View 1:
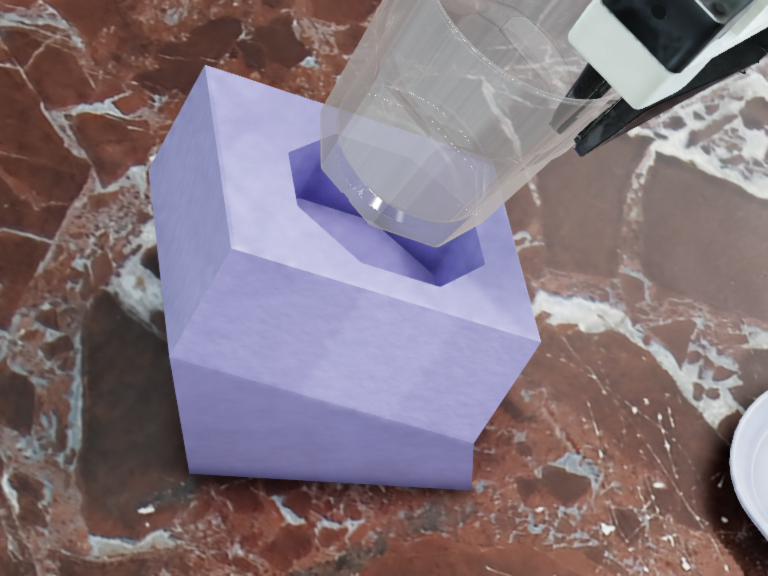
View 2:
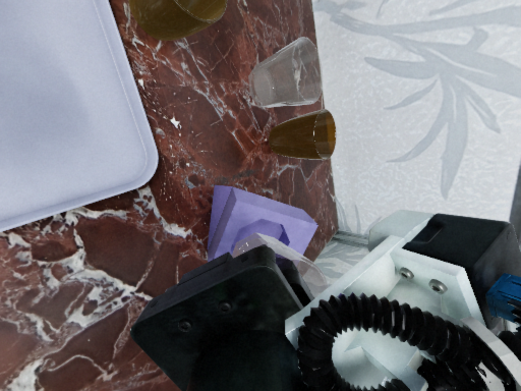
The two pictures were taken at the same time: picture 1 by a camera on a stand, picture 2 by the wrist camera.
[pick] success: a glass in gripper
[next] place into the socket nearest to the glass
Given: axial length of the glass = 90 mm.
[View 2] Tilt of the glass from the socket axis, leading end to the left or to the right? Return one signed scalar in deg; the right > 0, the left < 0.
-7

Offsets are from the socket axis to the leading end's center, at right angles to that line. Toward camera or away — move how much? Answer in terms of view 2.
8.6 mm toward the camera.

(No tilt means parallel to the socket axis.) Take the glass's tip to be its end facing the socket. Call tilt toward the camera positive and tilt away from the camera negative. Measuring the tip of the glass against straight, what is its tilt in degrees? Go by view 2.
-10°

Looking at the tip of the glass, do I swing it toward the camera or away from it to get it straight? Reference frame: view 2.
Toward

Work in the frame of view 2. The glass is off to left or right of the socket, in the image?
Left

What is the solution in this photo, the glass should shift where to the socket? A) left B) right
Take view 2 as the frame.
B
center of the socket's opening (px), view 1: (386, 208)
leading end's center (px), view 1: (399, 169)
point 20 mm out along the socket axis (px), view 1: (413, 163)
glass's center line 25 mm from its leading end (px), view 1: (435, 124)
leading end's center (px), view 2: (256, 258)
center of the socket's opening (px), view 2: (261, 245)
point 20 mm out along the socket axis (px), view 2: (264, 255)
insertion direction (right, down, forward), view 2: [-0.22, -0.35, 0.91]
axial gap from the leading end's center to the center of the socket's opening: 7.6 mm
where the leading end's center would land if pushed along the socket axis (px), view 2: (254, 254)
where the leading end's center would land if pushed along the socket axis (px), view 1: (389, 186)
